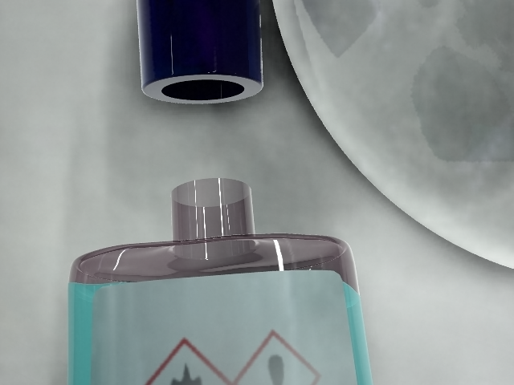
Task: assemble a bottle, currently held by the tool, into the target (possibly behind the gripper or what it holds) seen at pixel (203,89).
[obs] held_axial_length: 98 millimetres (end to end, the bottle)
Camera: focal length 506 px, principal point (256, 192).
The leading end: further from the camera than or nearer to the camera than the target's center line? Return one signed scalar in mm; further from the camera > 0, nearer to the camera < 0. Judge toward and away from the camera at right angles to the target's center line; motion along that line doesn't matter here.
3
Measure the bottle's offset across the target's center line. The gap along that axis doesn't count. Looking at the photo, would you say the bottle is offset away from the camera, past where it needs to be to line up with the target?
Yes
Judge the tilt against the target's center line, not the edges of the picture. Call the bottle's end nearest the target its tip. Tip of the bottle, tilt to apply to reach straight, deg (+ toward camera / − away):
17°
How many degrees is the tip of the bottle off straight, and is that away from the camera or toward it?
17°, away from the camera
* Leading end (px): (211, 193)
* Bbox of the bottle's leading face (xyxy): [170, 178, 251, 206]
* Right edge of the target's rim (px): (244, 88)
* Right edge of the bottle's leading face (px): (250, 190)
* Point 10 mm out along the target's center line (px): (206, 143)
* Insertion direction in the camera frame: [-0.07, -1.00, 0.06]
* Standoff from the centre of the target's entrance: 19 mm
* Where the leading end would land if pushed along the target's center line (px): (204, 93)
